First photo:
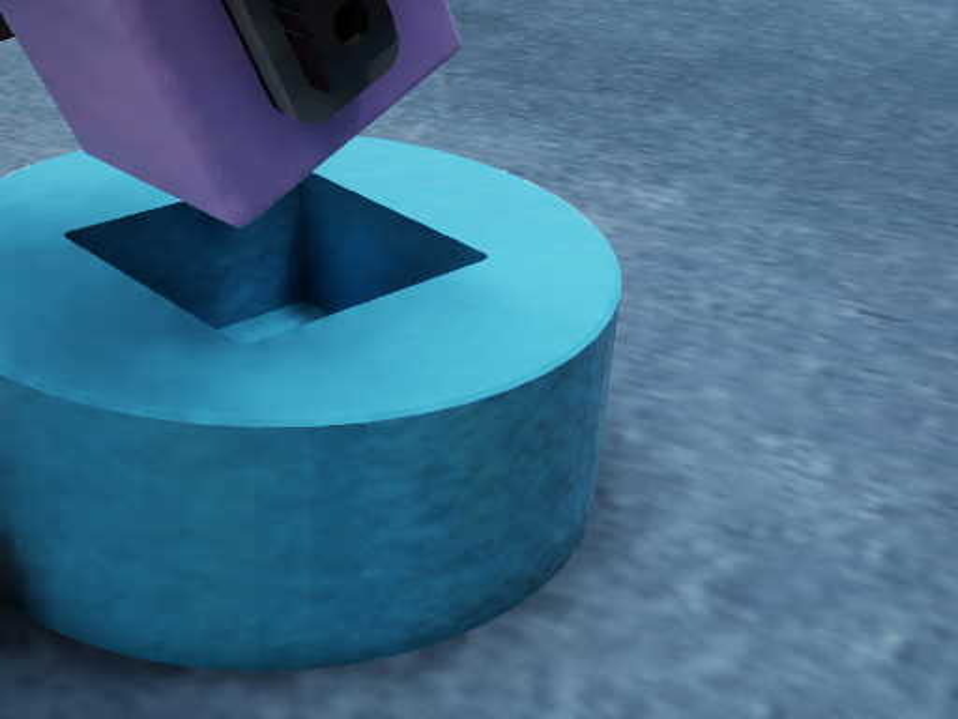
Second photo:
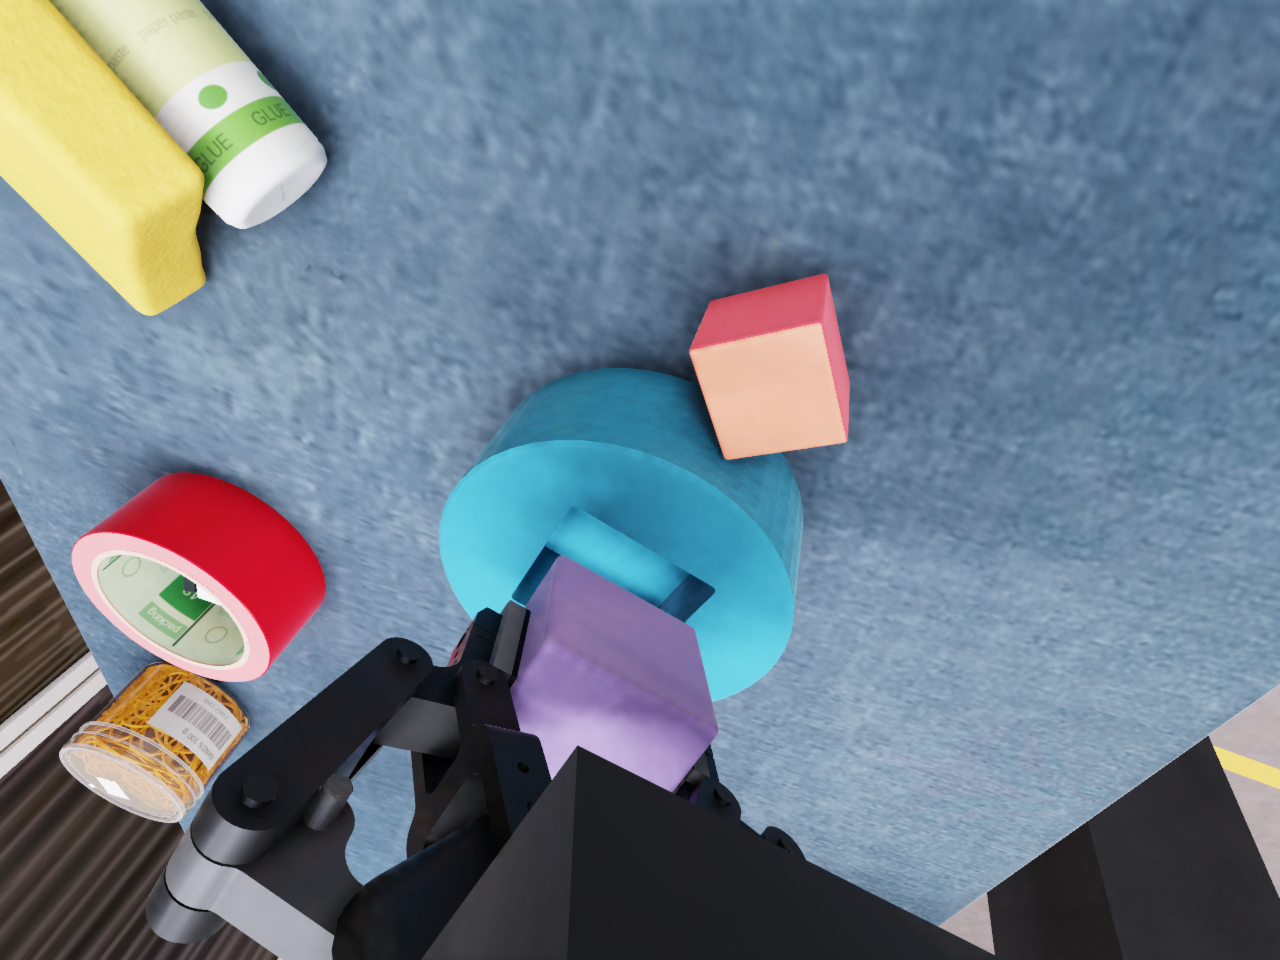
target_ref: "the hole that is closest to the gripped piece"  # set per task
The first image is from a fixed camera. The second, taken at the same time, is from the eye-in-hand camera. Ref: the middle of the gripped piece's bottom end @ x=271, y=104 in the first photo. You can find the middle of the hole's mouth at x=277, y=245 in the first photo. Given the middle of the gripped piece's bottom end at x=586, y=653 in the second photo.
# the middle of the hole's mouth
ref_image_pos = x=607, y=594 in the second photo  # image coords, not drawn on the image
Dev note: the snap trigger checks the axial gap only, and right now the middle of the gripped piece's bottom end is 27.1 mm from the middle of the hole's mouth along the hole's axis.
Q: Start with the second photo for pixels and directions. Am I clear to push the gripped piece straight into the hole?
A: No. Tilt the gripped piece's rear end 10° left and 24° farther from the camera, pivoting on its leading end. Roll it 2° counterclockwise, as seen from its rear end. Then slide it straight in.
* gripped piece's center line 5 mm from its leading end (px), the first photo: x=260, y=81
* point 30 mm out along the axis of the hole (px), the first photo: x=278, y=88
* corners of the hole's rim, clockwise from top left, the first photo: x=59, y=233, x=304, y=168, x=493, y=257, x=243, y=346
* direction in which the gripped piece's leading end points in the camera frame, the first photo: [0.30, 0.69, 0.66]
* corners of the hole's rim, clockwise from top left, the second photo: x=572, y=504, x=717, y=589, x=636, y=669, x=509, y=597
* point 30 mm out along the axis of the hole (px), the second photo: x=580, y=662
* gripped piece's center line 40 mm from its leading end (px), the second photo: x=581, y=736
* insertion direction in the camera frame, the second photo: [0.25, -0.59, 0.77]
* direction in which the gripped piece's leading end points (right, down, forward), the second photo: [-0.05, -0.30, 0.95]
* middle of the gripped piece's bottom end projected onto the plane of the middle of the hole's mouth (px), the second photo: x=609, y=592
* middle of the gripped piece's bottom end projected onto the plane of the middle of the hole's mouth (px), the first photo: x=271, y=246
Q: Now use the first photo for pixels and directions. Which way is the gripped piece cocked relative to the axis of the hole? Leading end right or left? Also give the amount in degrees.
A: right, 23°
